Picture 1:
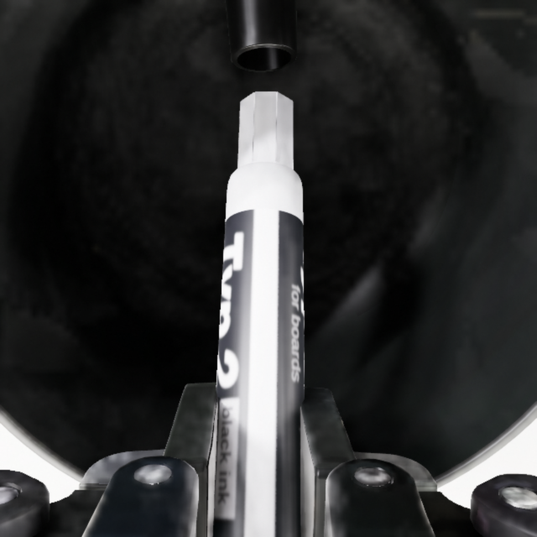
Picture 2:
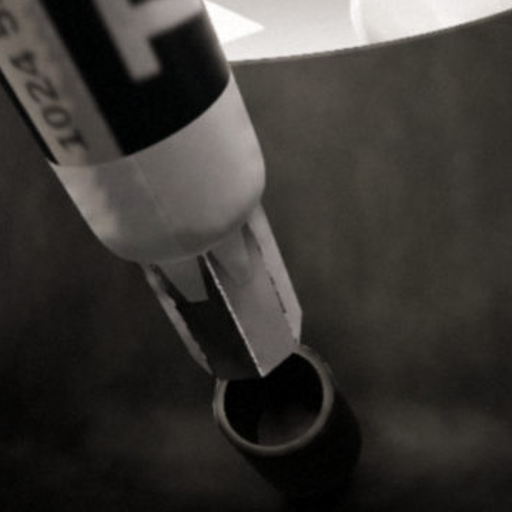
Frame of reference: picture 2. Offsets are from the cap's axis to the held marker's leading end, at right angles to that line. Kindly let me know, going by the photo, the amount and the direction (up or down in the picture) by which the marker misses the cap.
Up, 3.1 mm
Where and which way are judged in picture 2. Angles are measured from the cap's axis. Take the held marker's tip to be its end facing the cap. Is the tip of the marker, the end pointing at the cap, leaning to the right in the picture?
Yes
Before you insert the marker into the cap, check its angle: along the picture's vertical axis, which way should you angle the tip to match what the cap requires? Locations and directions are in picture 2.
Up
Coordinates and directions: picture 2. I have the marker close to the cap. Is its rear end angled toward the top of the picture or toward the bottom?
Top
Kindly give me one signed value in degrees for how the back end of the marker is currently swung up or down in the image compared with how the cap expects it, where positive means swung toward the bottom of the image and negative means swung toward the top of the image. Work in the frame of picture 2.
-16°
